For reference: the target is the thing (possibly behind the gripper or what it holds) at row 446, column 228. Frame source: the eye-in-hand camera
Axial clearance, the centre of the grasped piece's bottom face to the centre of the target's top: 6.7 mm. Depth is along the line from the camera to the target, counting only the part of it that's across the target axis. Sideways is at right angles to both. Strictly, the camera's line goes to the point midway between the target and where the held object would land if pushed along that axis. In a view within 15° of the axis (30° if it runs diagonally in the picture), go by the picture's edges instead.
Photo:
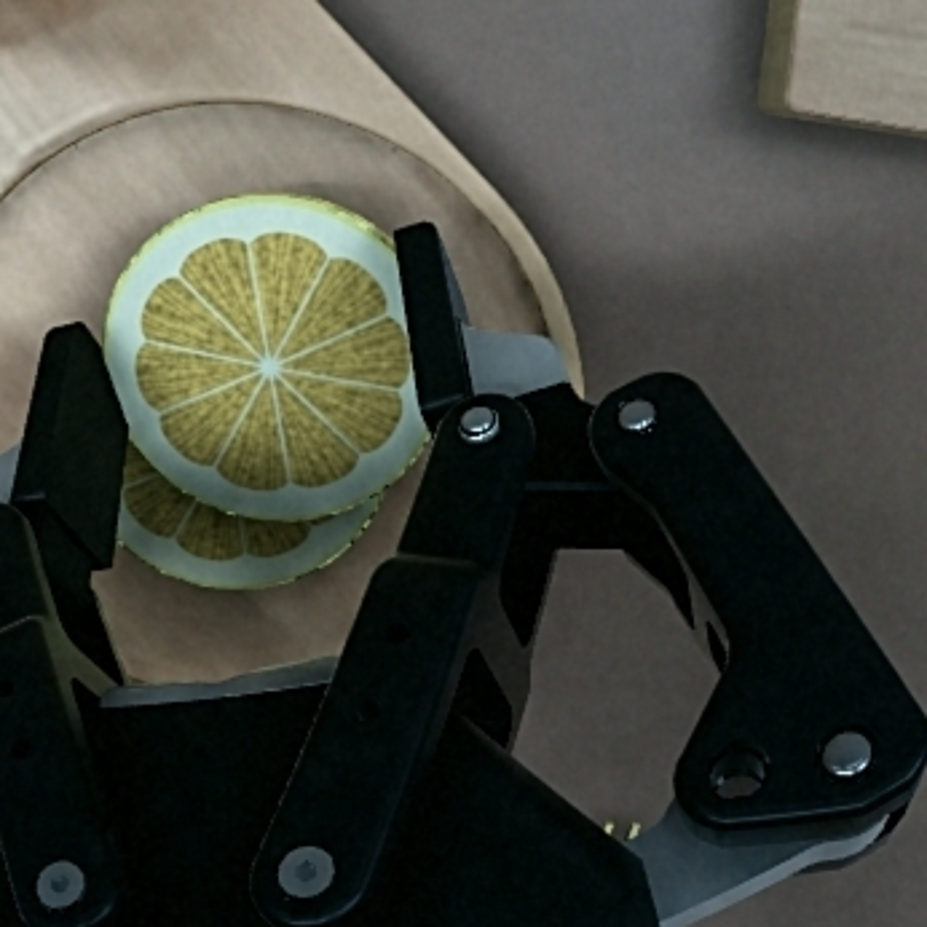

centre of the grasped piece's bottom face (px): (274, 359)
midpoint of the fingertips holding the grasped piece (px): (254, 302)
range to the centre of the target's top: 19.5 cm
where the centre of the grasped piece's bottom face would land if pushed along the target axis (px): (277, 351)
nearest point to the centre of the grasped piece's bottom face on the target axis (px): (223, 457)

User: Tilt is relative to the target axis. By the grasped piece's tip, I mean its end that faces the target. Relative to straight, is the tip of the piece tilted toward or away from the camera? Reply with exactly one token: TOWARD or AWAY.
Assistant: TOWARD

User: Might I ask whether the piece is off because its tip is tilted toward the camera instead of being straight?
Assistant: Yes

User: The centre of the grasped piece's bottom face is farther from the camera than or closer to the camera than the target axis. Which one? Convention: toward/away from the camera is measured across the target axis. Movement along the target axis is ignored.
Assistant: closer

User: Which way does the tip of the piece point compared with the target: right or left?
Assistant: Right

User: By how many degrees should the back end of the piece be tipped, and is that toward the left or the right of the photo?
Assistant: 3°, toward the right.
